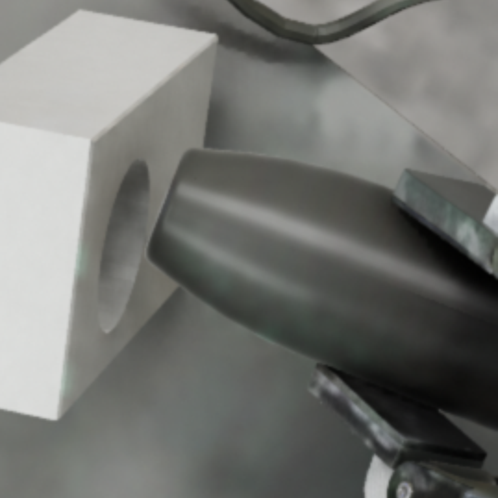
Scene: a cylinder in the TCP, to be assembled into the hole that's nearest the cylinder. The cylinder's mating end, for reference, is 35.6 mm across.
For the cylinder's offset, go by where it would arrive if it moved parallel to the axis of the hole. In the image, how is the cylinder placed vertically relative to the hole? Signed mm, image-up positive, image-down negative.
+10.4 mm
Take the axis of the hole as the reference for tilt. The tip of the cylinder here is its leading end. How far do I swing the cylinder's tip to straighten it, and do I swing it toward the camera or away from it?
13°, away from the camera
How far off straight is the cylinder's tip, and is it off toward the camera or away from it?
13°, toward the camera
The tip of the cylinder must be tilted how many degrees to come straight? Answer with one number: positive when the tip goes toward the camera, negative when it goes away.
-13°
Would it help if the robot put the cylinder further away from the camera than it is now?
Yes
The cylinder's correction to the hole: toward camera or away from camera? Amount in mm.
Away from camera, 5.0 mm.
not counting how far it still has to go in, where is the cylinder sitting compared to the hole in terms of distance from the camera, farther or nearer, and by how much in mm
nearer, 5.0 mm
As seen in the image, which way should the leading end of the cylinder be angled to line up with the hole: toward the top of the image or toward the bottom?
bottom
